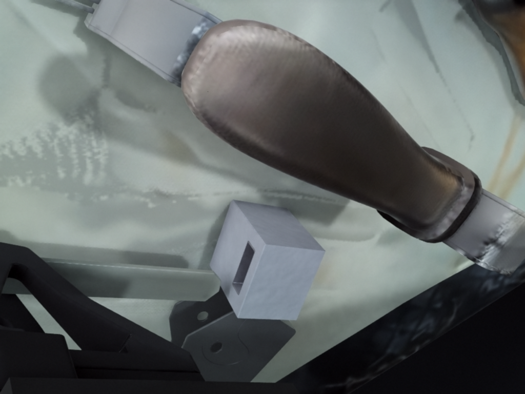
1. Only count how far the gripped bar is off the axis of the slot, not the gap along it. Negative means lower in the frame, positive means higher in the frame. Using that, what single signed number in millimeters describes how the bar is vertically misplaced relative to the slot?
-8.3 mm
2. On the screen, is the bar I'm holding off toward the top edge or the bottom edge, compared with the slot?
bottom
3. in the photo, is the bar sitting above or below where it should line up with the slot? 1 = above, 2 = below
2
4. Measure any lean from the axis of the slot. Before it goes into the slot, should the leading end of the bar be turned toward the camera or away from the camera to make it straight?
toward
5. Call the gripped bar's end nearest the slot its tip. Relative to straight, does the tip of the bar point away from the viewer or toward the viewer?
away
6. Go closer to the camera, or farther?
Closer.
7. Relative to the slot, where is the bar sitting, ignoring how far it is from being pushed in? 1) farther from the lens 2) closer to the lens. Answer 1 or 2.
1
